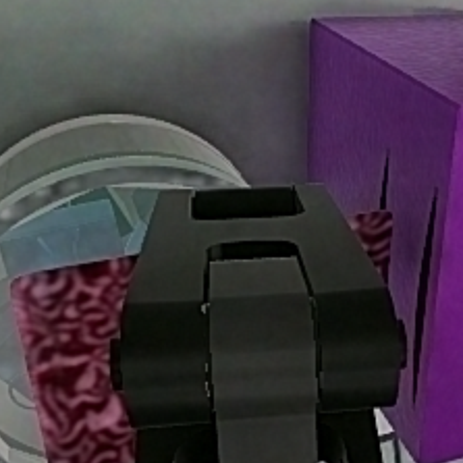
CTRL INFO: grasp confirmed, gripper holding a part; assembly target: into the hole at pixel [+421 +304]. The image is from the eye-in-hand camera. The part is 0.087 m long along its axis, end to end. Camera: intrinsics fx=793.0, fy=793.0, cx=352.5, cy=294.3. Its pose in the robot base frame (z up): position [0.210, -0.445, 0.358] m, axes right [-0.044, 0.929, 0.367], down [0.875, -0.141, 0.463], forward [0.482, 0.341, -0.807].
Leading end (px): (387, 307)
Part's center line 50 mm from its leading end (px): (197, 349)
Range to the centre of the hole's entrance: 19.7 cm
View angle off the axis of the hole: 65°
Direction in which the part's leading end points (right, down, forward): [0.91, -0.19, 0.38]
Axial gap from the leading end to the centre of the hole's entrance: 5.0 mm
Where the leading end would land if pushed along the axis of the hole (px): (404, 304)

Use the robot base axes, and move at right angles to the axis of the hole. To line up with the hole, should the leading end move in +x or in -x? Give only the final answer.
-x

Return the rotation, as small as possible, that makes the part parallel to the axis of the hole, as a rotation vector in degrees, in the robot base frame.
[4, 0, -2]

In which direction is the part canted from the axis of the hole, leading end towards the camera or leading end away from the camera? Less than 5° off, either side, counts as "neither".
neither

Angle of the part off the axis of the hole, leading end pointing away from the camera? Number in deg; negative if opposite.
2

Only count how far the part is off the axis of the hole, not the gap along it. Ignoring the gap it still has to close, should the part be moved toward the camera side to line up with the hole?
Yes

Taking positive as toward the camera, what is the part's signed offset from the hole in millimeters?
-9.9 mm

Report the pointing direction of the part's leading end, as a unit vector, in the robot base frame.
[-0.03, 1.00, -0.06]

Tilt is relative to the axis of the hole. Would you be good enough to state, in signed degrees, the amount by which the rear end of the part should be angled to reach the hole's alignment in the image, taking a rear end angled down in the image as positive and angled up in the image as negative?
-3°

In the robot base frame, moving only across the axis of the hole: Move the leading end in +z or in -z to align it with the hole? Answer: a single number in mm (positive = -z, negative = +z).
-8.7
